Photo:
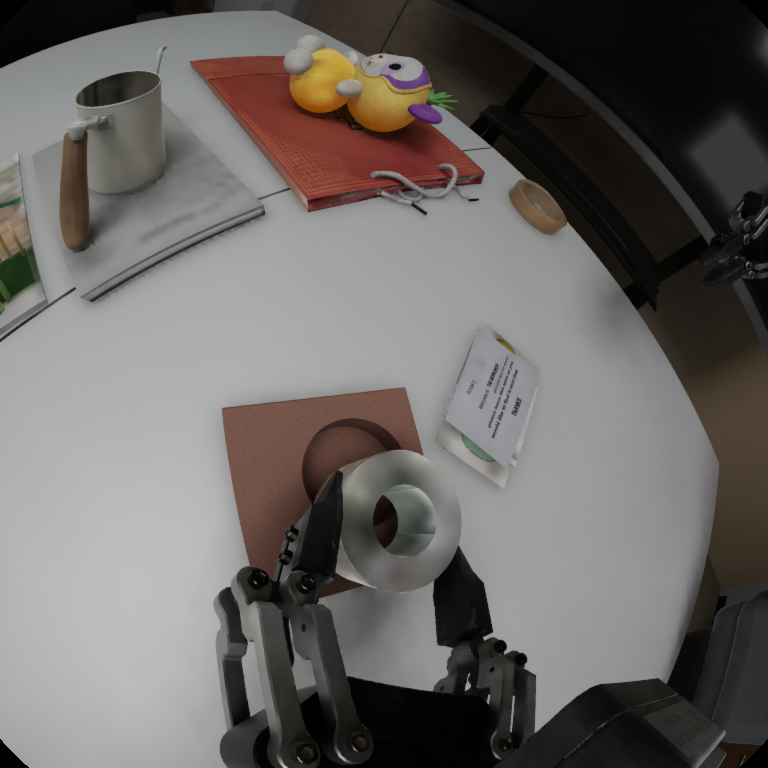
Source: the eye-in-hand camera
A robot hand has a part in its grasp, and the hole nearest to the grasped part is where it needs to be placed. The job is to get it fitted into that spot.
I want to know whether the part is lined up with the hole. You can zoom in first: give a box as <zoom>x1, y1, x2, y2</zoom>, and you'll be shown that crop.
<zoom>160, 300, 510, 650</zoom>
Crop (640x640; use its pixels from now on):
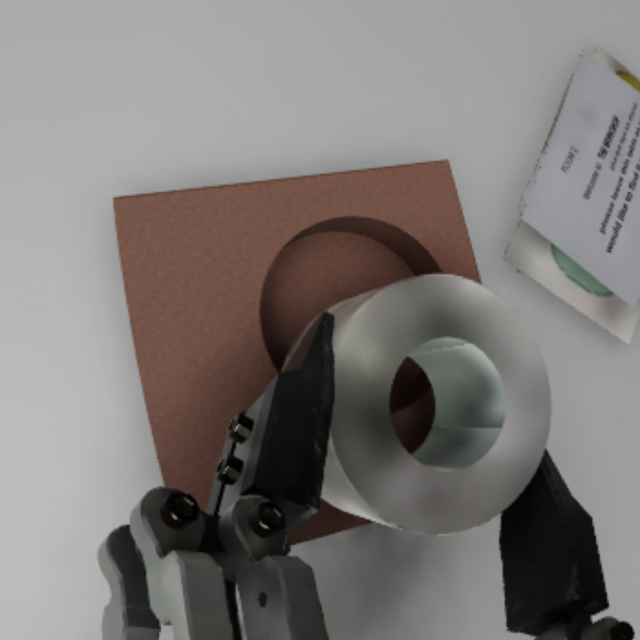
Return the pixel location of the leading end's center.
(385, 405)
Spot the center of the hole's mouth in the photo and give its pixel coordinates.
(362, 315)
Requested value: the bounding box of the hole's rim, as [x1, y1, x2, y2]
[259, 216, 455, 418]
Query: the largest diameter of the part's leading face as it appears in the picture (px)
223 px
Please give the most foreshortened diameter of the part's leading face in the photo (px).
202 px
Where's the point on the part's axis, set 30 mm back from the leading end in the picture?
(444, 404)
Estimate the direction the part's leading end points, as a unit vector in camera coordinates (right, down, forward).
[-0.49, 0.33, 0.80]
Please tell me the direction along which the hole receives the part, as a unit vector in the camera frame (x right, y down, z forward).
[-0.39, 0.36, 0.85]
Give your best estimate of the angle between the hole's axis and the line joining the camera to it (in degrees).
20.4 degrees
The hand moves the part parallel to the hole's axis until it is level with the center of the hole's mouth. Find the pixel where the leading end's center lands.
(357, 406)
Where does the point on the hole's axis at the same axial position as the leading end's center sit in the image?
(389, 303)
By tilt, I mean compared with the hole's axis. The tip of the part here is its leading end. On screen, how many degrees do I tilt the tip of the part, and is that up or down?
1.8°, down
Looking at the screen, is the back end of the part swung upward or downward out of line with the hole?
downward
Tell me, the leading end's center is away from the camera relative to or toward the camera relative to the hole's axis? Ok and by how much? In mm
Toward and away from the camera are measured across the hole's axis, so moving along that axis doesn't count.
toward, 8.4 mm
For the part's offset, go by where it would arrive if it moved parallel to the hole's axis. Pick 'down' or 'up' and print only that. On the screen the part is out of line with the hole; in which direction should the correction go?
up
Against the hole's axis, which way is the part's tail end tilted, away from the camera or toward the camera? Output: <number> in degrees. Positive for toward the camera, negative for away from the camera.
-6.7
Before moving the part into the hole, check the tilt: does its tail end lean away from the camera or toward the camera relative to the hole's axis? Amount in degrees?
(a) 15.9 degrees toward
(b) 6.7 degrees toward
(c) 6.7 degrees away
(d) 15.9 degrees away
c
